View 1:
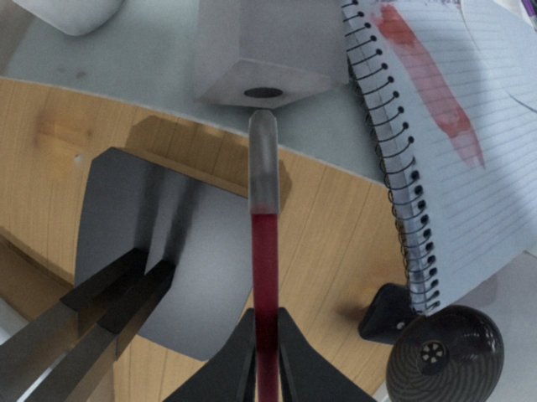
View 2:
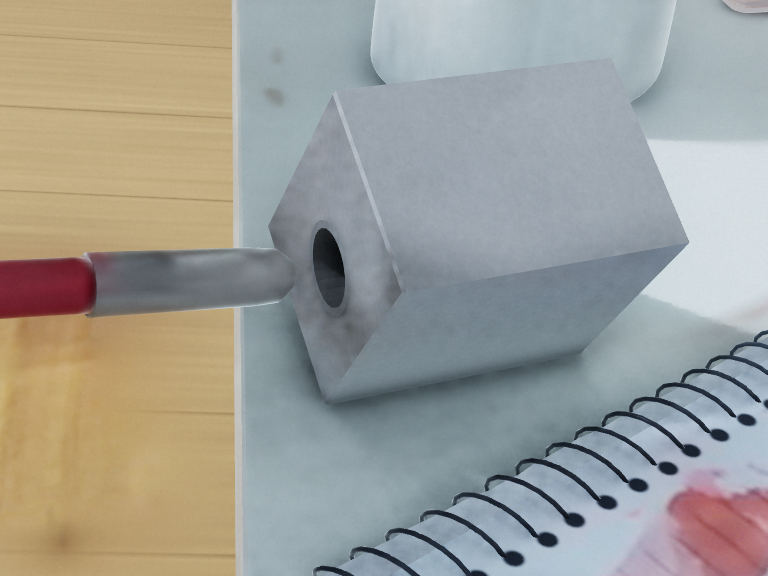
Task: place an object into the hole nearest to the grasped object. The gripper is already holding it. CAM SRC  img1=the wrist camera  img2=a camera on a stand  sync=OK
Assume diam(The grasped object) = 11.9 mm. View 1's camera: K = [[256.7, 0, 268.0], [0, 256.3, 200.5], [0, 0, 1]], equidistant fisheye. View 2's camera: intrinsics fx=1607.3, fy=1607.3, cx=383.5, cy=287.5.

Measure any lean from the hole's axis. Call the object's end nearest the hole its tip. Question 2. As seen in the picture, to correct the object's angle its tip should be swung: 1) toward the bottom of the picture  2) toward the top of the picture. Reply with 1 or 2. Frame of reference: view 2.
2

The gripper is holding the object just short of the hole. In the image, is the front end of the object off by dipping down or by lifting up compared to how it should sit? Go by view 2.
down

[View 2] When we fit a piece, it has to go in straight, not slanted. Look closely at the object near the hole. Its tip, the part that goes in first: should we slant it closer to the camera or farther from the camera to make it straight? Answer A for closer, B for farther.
A

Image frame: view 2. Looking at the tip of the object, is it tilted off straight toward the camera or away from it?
Away
